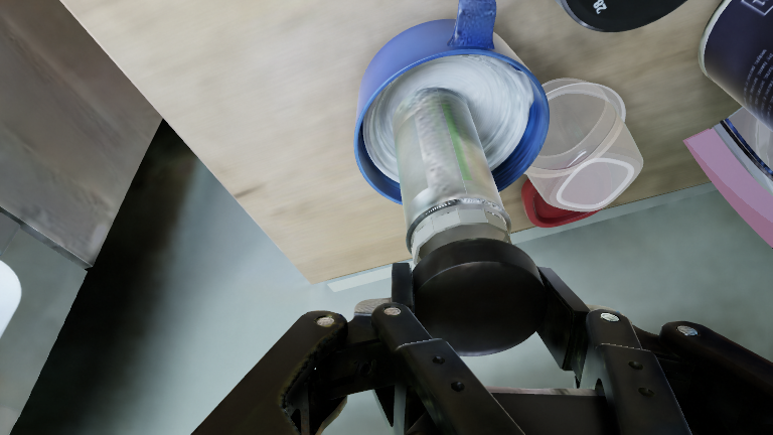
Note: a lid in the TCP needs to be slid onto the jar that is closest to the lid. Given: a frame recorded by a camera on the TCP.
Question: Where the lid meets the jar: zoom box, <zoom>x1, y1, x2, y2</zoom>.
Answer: <zoom>340, 90, 570, 320</zoom>
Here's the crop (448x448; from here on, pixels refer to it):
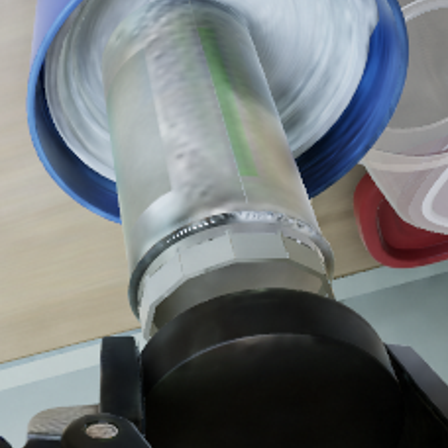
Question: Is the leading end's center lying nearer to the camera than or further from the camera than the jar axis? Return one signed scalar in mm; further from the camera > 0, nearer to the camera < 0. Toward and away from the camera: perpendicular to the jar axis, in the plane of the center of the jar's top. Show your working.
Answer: Leading end at x=257, y=388, jar at x=238, y=320
Gap along the axis ≈ 25.4 mm
Pushed straight on, it lands at x=232, y=288
Its miss has a component of 33.0 px nearer to the camera
Scale that way ≈ 2.68 px/mm
Offset = 33.0 / 2.68 = 12.3 mm
=> -12.3
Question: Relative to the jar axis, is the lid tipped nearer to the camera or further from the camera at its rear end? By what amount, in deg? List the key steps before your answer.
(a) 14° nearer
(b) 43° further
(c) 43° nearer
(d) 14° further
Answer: If it were straight, the lid would be seen about 60° from end-on
It's seen about 46° from end-on
Its rear end leans 60 - 46 = 14° nearer to the camera, so its leading end points further from the camera
=> a
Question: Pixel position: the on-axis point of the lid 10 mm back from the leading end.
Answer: x=266, y=427
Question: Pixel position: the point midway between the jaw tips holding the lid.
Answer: x=247, y=376
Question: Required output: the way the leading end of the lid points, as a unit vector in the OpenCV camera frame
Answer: [0.01, -0.58, 0.82]
